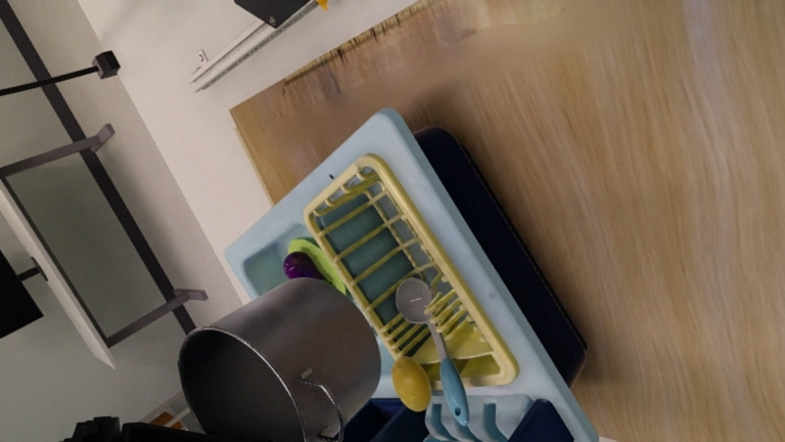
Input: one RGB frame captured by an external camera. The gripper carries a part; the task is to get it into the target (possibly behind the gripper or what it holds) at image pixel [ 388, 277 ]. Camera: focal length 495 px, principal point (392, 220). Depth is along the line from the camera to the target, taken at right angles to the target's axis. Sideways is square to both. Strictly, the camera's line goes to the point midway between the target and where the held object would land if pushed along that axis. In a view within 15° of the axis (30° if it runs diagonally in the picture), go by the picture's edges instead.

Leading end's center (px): (324, 341)
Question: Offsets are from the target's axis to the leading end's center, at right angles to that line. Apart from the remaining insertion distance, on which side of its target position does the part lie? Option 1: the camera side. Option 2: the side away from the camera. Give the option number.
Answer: 1
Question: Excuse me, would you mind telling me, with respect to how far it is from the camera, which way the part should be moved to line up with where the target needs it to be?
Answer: Farther from the camera
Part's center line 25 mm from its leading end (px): (298, 361)
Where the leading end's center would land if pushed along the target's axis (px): (404, 276)
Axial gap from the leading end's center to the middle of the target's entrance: 79.8 mm
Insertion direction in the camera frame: [0.66, -0.45, 0.61]
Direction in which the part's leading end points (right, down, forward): [0.52, -0.30, 0.80]
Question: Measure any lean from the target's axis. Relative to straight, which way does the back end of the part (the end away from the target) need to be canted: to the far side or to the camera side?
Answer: Far side
